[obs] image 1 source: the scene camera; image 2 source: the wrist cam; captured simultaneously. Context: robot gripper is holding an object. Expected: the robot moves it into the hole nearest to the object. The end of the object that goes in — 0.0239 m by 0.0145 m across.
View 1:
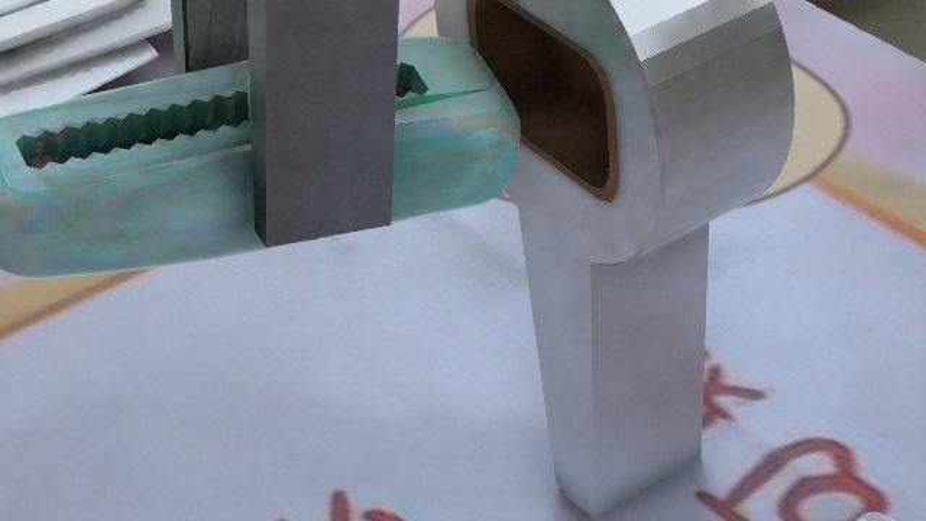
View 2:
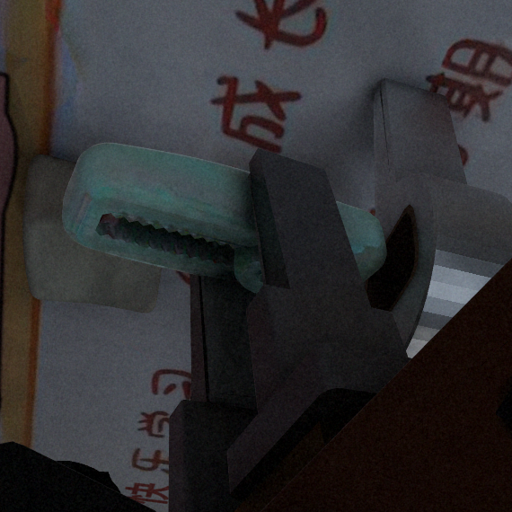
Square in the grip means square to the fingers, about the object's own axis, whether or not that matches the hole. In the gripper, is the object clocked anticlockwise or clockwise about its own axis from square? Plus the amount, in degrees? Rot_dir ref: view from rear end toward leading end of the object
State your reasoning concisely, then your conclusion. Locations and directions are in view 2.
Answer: Across its leading end, its midline runs from (367, 240) to (372, 280)
Square in the fingers, that would run from (365, 243) to (374, 278)
So it's rolled about 11° clockwise
Answer: clockwise, 11°

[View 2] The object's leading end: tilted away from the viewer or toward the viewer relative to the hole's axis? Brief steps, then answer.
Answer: If it were straight, the object would be seen about 73° from end-on
It's seen about 60° from end-on
Its rear end leans 73 - 60 = 13° toward the viewer, so its leading end points away from the viewer
Answer: away

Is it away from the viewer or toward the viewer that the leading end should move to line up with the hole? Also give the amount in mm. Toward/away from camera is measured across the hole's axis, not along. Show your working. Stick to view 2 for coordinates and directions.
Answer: View 2: leading end at (370, 260), hole at (389, 273)
View 1: leading end at (499, 108), hole at (540, 90)
Let g be the gap along the axis, d the offset away from view 2's camera, and s the offset downward in view 2
s ≈ -2.1 mm
In view 2 it looks 5.2 mm out along the axis: 0.95 g + 0.32 d = 5.2
In view 1 it looks 0.0 mm across the axis (down is positive): 0.99 d - 0.16 s = 0.0
Solving: g = 5.6 mm, d = -0.3 mm
Answer: away, 0.3 mm

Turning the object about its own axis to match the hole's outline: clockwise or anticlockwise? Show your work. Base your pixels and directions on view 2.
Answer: Across its leading end, its midline runs from (367, 240) to (372, 280)
Matched to the hole, that would run from (366, 242) to (374, 279)
So it's rolled about 7° clockwise
Answer: anticlockwise
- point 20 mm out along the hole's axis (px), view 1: (413, 147)
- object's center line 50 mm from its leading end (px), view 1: (131, 176)
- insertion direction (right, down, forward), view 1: [0.82, -0.40, 0.40]
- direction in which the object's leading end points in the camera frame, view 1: [0.91, -0.19, 0.37]
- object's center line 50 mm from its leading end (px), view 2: (167, 211)
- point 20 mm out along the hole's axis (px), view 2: (310, 255)
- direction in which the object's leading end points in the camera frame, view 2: [0.86, 0.22, 0.46]
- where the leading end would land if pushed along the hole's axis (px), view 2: (391, 265)
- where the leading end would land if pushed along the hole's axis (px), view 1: (533, 93)

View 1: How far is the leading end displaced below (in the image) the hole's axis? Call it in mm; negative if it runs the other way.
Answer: 0.0
